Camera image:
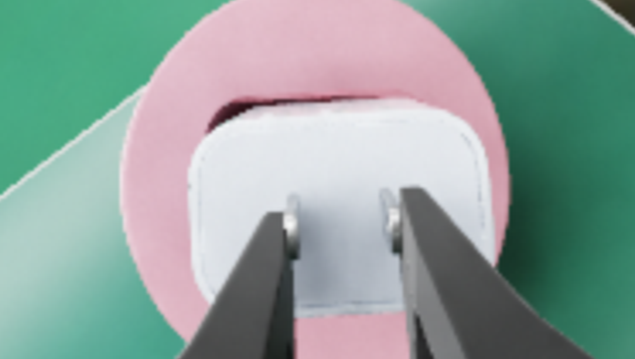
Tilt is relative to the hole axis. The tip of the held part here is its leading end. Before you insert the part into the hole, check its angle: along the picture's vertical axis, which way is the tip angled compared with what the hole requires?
Up

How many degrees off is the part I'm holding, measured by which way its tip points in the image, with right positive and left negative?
14°

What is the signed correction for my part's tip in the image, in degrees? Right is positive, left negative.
-14°

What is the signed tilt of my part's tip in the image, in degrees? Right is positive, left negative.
14°
